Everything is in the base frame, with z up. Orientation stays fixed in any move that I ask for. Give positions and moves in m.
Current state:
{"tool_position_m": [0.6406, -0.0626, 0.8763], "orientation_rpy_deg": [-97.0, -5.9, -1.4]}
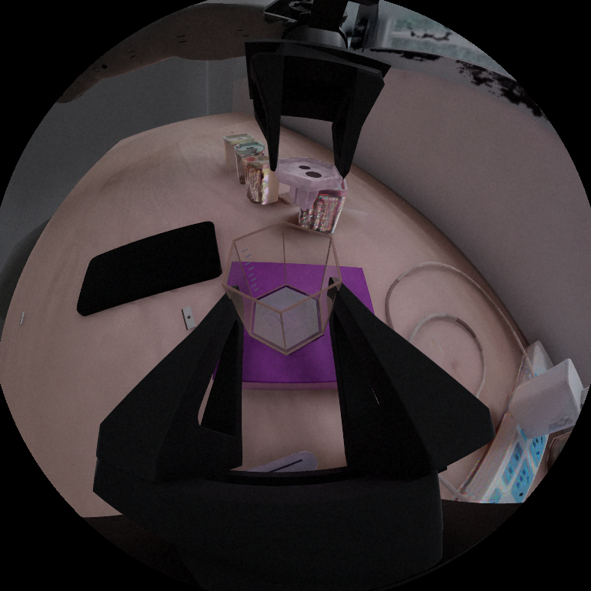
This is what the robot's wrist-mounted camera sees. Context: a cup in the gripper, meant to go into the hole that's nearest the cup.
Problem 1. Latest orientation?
[-97.0, -5.9, -1.4]
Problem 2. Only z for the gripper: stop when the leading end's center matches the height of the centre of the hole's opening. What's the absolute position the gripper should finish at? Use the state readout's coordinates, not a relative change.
[0.6406, -0.0626, 0.8699]
